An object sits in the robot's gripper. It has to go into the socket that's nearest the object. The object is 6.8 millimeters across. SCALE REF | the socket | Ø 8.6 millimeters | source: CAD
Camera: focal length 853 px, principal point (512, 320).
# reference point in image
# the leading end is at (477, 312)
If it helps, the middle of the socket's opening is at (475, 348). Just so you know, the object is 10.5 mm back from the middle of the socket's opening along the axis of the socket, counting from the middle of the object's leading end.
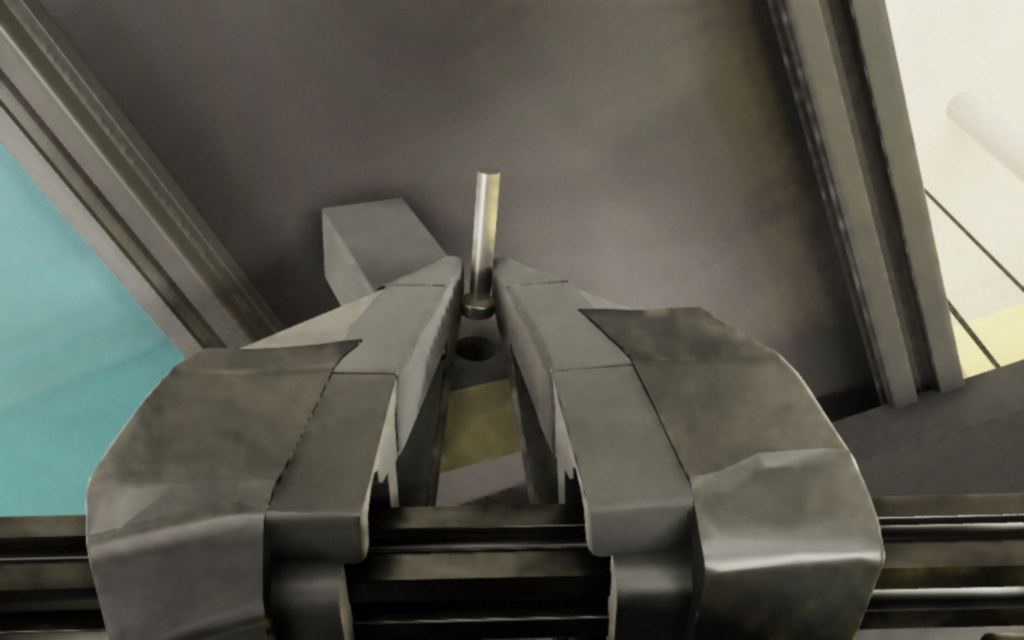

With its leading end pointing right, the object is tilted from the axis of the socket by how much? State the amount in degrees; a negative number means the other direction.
0
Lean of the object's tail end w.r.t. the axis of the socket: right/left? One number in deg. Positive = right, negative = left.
0
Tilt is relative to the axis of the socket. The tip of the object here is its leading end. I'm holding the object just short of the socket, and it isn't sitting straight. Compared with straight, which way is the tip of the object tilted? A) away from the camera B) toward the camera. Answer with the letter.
B
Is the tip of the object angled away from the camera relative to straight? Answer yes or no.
no
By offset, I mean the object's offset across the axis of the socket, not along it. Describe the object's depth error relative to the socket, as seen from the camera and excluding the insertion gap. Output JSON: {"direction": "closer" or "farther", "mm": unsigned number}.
{"direction": "closer", "mm": 3}
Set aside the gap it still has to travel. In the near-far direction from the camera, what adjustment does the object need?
Move it farther from the camera.
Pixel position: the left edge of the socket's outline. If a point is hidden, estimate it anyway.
(453, 346)
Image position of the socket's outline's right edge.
(496, 349)
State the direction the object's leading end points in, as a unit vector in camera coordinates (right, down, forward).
[-0.08, 0.87, 0.48]
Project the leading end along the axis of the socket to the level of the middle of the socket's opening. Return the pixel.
(473, 356)
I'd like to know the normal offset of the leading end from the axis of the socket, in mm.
3
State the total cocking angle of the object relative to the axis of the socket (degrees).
5
